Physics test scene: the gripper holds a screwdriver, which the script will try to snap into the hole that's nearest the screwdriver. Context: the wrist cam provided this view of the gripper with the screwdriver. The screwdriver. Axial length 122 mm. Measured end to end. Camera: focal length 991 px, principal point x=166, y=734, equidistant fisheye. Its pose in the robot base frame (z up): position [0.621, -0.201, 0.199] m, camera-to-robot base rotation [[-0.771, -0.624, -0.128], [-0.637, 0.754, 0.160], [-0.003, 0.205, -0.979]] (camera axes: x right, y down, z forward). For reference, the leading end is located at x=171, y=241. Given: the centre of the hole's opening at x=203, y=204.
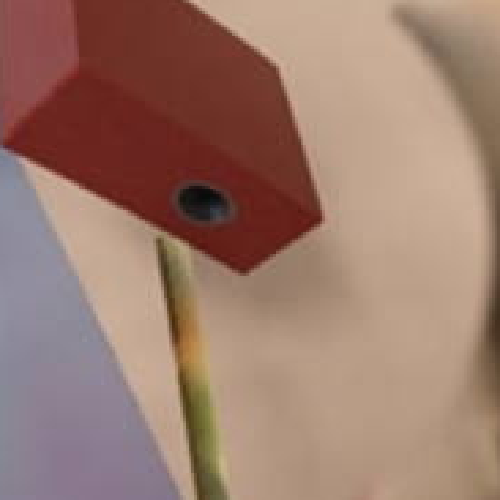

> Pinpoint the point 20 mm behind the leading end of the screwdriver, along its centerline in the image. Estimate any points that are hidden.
x=189, y=361

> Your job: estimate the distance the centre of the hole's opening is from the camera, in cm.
16.5 cm

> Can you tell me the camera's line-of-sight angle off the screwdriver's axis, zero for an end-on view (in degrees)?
62

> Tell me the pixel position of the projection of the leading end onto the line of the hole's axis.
x=213, y=255

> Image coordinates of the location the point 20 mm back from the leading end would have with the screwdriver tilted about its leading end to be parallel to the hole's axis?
x=187, y=343

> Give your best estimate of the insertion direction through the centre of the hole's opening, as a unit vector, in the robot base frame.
[0.65, -0.61, -0.45]

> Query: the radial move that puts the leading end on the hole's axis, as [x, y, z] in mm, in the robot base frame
[-5.7, -3.3, -3.8]

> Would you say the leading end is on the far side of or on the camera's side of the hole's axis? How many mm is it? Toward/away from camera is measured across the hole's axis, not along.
4.7 mm to the camera's side

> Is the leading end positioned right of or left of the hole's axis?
Left

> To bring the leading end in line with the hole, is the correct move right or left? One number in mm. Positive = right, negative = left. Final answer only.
5.9

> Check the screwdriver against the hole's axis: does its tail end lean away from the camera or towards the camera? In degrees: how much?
15° away

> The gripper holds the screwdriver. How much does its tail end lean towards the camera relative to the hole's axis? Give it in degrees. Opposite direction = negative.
-15

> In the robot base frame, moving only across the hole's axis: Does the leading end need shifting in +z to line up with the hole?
No
